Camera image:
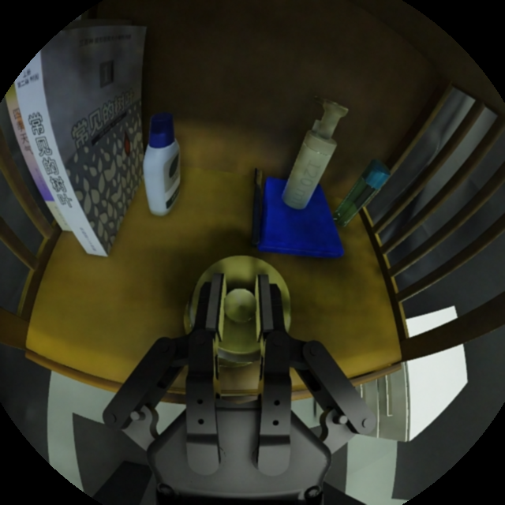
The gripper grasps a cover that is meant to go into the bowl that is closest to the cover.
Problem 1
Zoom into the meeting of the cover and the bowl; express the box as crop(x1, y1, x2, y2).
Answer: crop(170, 240, 350, 420)
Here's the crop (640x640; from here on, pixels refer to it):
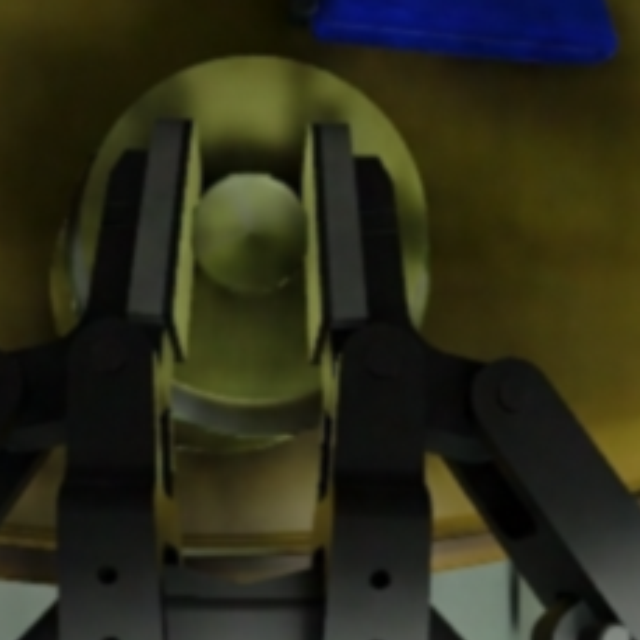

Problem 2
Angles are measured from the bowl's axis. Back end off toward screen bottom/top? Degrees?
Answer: Toward screen bottom, 20°

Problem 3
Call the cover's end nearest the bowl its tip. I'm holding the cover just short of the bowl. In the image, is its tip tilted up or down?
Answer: Up

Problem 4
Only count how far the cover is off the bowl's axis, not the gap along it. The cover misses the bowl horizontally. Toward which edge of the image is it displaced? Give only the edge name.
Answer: left

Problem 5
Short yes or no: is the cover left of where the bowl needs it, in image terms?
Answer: Yes

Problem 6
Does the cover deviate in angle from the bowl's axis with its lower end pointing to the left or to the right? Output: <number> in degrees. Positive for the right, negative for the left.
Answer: +12

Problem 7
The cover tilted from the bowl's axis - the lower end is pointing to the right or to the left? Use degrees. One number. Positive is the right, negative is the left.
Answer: +12

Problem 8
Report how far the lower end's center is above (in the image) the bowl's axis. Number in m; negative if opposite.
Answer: -0.001

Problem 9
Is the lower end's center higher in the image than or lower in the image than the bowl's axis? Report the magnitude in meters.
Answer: Lower, 0.001 m
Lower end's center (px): (253, 228)
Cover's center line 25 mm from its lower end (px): (250, 232)
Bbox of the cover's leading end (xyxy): [82, 56, 426, 398]
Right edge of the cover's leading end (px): (426, 241)
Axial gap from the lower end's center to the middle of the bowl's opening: 0.018 m
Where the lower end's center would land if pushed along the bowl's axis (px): (237, 251)
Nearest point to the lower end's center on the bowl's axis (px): (269, 223)
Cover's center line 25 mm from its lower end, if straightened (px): (280, 187)
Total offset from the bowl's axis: 0.004 m
